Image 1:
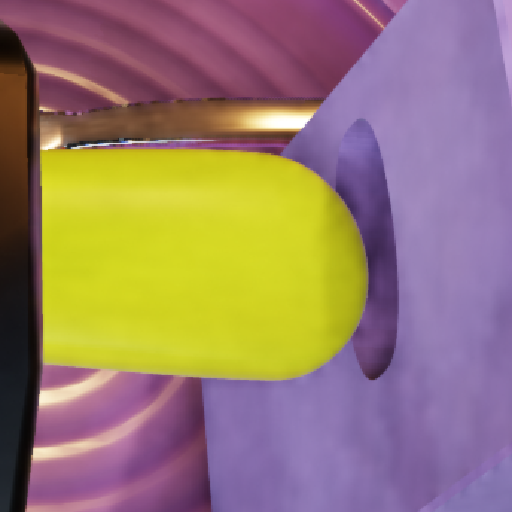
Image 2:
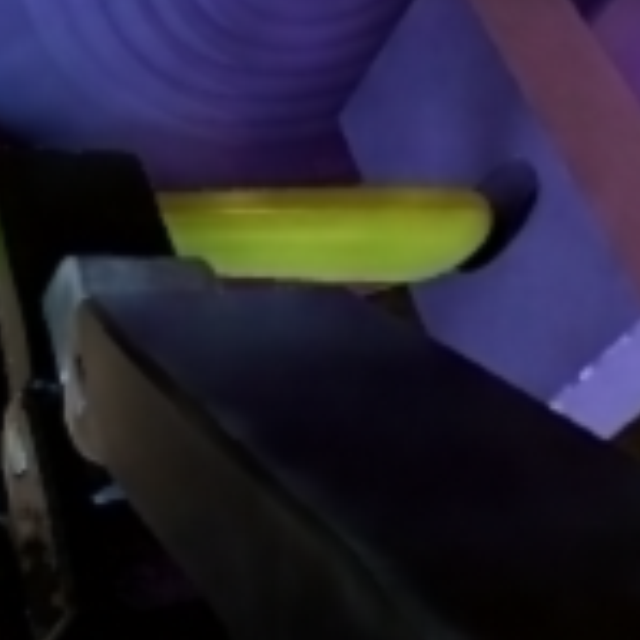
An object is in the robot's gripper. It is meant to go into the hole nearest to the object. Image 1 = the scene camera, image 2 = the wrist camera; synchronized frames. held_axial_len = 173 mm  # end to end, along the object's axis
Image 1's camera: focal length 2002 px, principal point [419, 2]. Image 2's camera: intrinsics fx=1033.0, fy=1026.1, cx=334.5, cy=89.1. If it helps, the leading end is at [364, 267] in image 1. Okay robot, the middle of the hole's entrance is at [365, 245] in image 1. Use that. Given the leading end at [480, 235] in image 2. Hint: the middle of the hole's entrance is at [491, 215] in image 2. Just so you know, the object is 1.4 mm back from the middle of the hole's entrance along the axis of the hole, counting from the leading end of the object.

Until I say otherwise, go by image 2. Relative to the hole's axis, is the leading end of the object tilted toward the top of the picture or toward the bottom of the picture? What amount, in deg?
Down, 1°
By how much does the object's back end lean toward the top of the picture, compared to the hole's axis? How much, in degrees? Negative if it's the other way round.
1
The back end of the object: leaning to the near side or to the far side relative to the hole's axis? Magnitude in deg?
Far side, 1°
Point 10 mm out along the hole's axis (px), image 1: [273, 239]
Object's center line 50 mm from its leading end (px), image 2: [217, 232]
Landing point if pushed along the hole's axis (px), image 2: [486, 235]
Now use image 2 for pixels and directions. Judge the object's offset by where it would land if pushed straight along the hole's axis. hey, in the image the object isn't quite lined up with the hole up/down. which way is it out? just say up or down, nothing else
down
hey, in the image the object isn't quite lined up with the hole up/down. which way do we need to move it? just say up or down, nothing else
up
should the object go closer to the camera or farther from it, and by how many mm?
closer to the camera, 1.6 mm
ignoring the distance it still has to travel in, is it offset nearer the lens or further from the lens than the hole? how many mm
further from the lens, 1.6 mm
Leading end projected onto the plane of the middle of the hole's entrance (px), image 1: [377, 268]
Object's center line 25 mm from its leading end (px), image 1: [120, 256]
